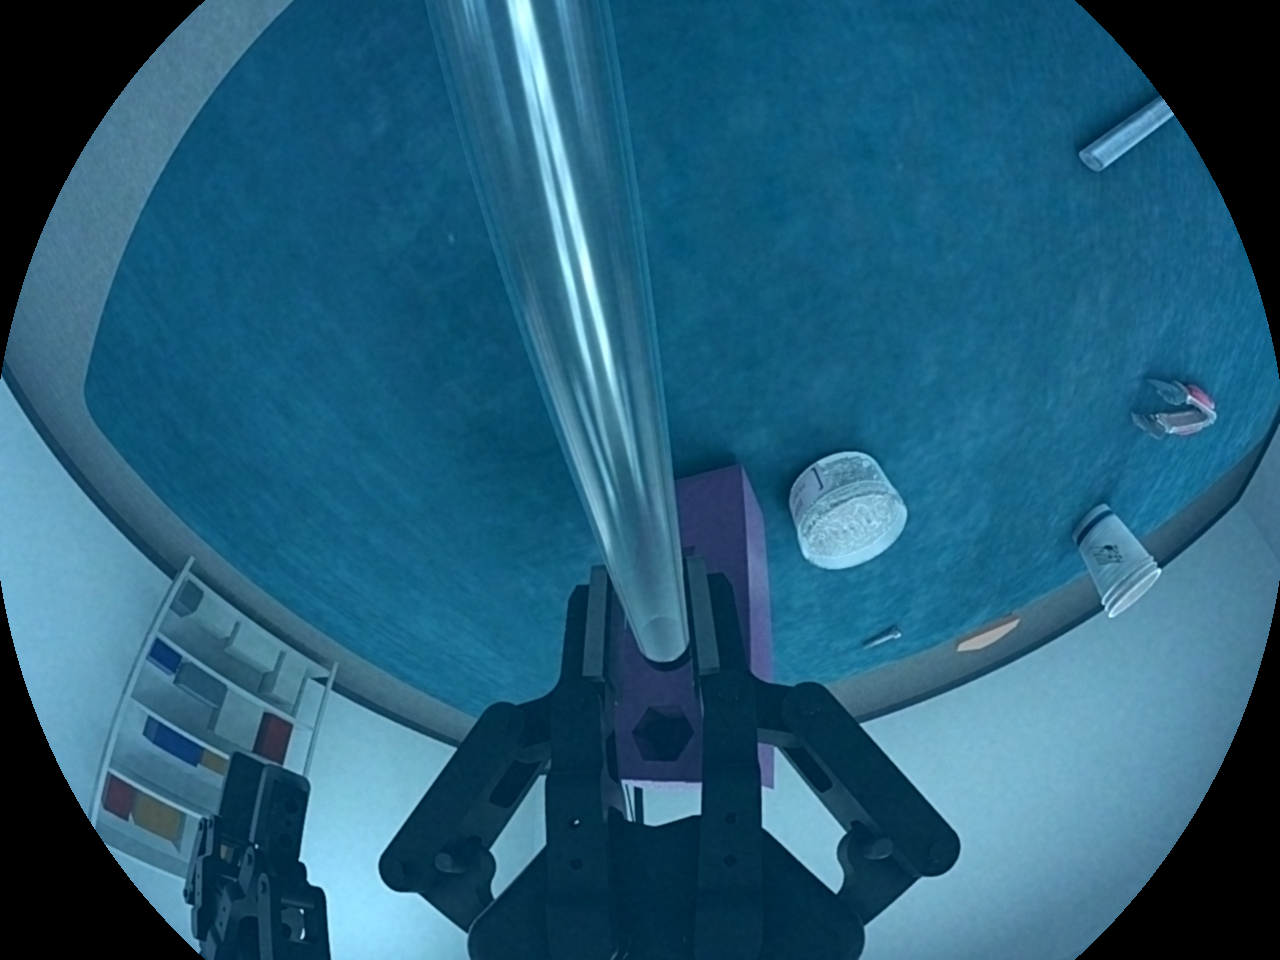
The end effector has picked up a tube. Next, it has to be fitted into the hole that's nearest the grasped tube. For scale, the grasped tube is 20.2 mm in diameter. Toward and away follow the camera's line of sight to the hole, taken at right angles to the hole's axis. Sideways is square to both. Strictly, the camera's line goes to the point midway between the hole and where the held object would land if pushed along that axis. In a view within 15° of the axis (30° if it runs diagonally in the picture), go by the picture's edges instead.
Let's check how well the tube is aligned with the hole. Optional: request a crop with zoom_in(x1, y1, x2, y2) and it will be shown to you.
zoom_in(460, 440, 720, 700)
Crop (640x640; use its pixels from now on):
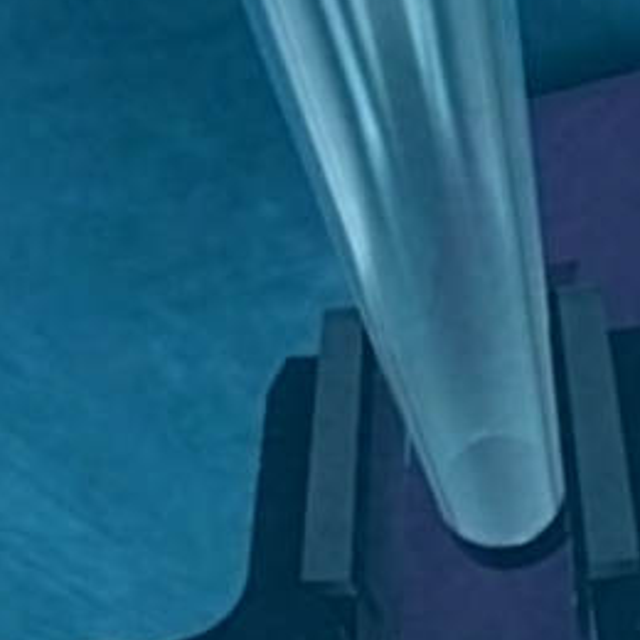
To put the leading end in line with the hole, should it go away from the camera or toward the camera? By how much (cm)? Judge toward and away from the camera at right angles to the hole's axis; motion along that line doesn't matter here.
away, 0.01 cm
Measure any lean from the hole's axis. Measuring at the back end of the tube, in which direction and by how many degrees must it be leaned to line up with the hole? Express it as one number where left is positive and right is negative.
+10°
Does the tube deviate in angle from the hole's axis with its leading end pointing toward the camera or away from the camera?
away
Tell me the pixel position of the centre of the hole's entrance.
(516, 498)
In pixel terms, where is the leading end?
(500, 487)
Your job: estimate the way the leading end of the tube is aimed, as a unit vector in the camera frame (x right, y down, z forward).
[0.12, 0.63, 0.76]
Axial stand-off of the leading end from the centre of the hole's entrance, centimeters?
0.56 cm
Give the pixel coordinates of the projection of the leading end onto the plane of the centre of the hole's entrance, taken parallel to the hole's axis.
(513, 501)
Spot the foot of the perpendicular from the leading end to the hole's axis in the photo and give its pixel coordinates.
(502, 484)
